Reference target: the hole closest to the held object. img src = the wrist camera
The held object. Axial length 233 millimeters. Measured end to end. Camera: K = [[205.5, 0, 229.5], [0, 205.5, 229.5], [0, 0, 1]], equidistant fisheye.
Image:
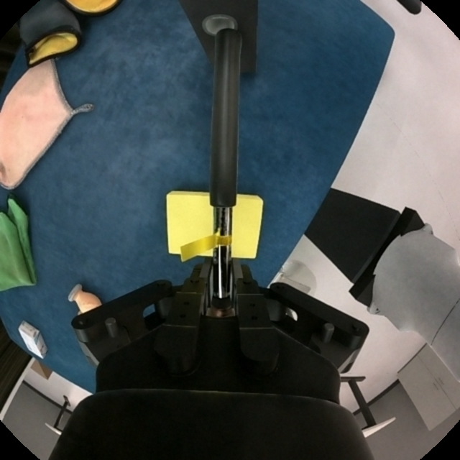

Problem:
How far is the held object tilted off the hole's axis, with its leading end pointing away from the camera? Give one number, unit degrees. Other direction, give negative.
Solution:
6

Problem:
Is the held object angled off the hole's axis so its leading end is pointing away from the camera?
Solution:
yes
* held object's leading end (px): (228, 36)
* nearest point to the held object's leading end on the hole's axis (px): (219, 31)
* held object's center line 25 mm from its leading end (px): (227, 60)
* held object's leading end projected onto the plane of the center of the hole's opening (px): (228, 31)
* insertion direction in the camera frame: [0.01, -0.95, -0.32]
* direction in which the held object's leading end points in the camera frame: [0.03, -0.97, -0.23]

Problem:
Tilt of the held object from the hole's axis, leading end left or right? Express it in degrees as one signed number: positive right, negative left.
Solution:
1

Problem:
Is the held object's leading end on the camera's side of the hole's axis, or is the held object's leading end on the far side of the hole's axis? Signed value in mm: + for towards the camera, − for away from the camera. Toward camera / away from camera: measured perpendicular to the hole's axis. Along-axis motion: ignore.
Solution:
-6.9

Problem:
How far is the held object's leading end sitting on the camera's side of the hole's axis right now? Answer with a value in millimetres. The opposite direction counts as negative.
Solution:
-6.9
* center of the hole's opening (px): (220, 26)
